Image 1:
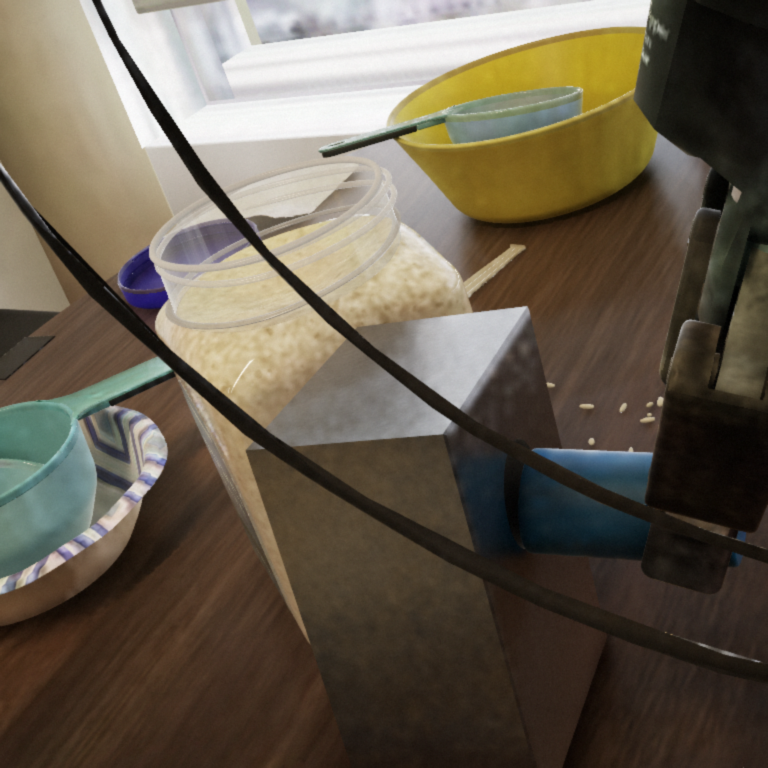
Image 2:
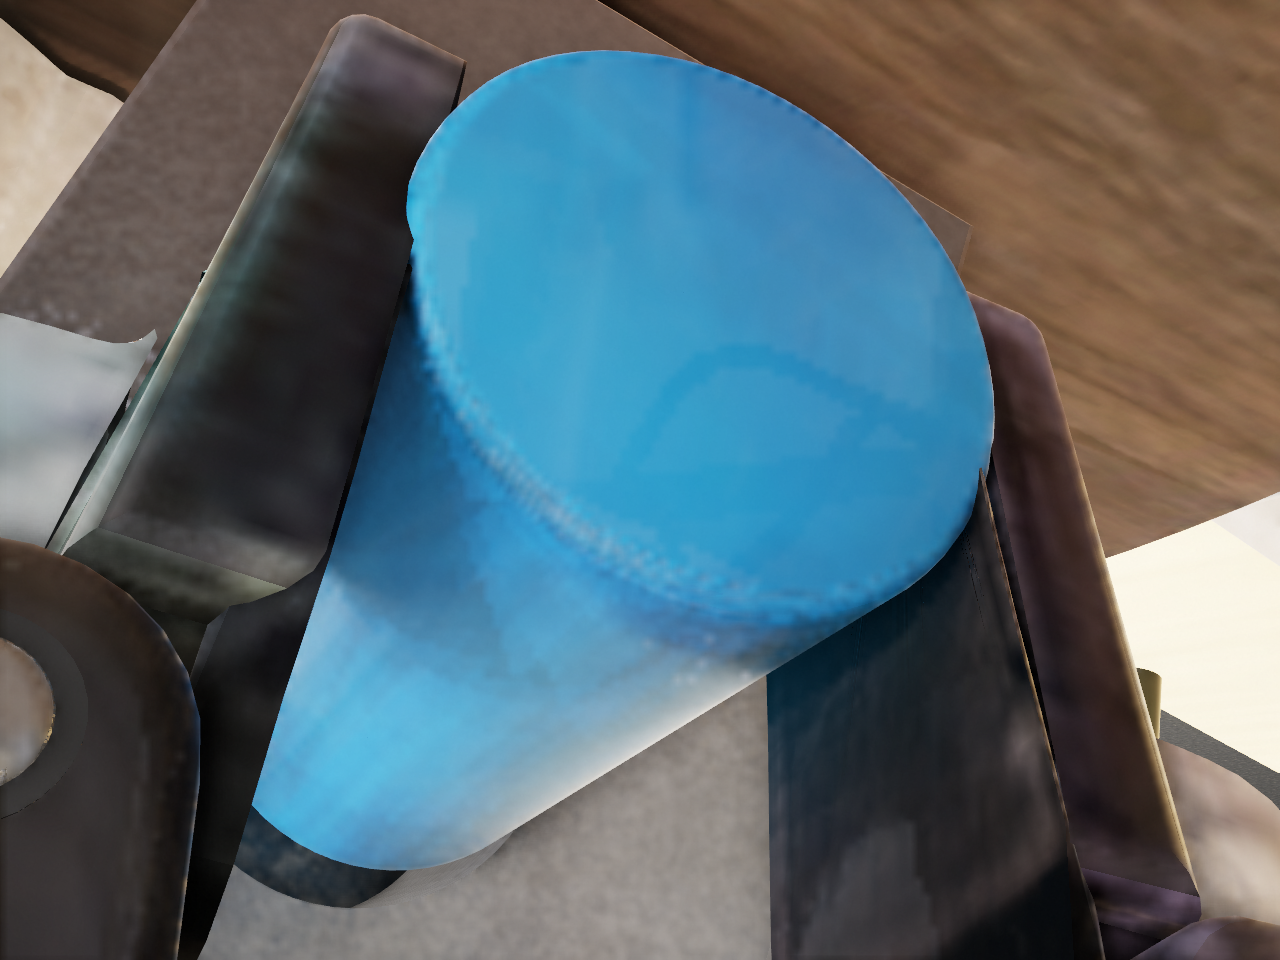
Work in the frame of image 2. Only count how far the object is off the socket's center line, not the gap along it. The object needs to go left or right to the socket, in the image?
Left
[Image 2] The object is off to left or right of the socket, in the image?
Right
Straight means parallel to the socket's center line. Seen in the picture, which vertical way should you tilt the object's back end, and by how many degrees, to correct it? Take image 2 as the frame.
Down, 7°
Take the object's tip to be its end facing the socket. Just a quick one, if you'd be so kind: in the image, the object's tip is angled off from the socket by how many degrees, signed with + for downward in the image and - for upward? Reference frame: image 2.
+7°
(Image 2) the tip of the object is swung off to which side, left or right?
left
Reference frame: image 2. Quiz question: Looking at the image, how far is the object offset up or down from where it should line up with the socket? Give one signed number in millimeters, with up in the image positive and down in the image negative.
+2 mm
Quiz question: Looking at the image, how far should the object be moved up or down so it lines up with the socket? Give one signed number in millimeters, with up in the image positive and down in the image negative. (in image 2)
-2 mm
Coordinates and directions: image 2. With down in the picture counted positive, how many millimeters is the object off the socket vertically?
-2 mm
